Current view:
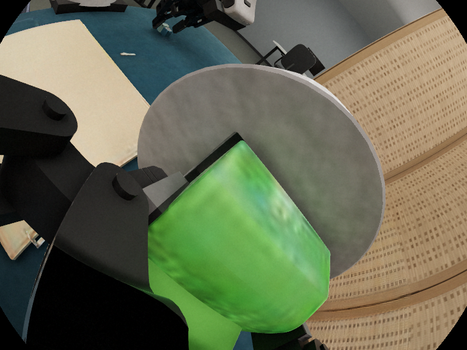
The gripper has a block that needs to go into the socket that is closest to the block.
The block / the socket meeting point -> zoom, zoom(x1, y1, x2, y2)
zoom(120, 60, 400, 340)
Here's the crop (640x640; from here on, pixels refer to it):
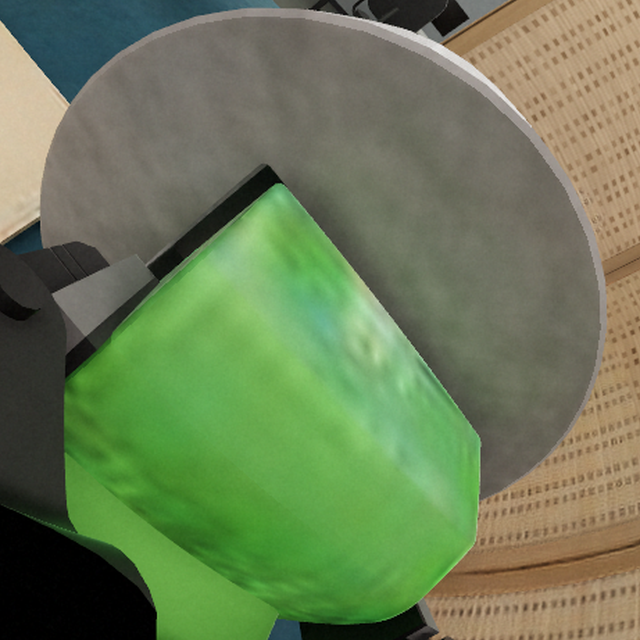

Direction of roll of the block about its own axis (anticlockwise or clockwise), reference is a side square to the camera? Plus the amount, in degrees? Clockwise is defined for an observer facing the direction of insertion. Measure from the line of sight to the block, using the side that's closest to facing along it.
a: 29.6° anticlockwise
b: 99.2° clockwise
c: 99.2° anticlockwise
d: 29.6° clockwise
d

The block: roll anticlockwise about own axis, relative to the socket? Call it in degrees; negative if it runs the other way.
1.2

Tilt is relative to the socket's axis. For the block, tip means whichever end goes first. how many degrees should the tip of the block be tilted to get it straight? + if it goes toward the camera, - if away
+3.2°

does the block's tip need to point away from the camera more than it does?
no

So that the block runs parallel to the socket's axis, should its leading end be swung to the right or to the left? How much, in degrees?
2.1° right

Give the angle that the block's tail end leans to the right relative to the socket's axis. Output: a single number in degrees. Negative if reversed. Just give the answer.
2.1
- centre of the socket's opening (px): [262, 361]
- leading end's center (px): [275, 387]
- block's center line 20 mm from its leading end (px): [236, 463]
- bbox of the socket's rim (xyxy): [105, 160, 462, 464]
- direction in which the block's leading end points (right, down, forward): [0.37, -0.46, 0.81]
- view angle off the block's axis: 49.5°
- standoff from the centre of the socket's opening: 5.0 mm
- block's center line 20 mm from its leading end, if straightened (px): [230, 463]
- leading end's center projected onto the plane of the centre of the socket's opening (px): [285, 370]
